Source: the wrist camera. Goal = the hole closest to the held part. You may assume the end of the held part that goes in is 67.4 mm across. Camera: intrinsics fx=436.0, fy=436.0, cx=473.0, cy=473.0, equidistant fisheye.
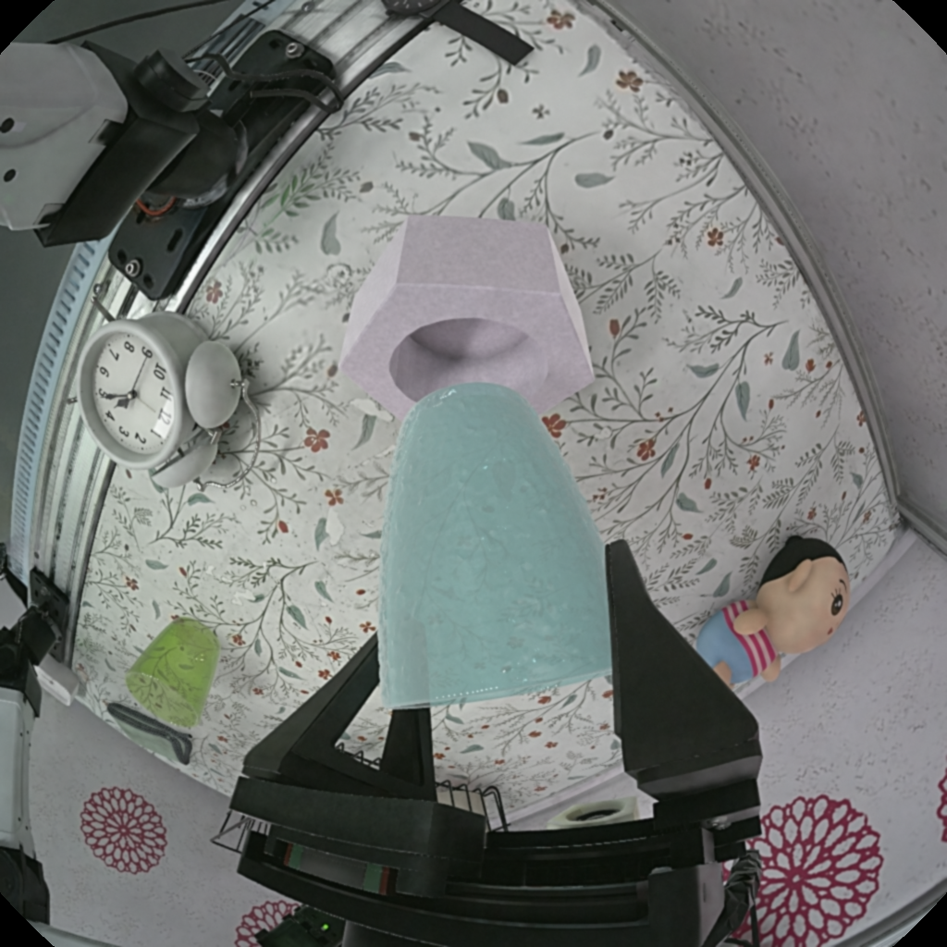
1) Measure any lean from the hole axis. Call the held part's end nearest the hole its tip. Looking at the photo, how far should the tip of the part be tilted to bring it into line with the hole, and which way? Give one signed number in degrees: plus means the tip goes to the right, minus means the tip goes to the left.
8°
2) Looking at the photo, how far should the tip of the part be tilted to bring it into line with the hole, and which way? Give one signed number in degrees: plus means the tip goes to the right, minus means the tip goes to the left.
8°
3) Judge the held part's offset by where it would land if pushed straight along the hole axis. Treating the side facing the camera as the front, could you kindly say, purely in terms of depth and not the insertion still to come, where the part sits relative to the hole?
In front of it
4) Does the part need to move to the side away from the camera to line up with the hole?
Yes
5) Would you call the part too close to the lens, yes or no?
Yes
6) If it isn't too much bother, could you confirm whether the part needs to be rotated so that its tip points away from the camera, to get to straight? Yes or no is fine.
No
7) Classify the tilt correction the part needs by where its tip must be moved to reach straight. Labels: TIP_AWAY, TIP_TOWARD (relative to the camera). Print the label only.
TIP_TOWARD
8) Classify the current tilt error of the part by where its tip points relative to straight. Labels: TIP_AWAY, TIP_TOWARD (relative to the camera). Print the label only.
TIP_AWAY
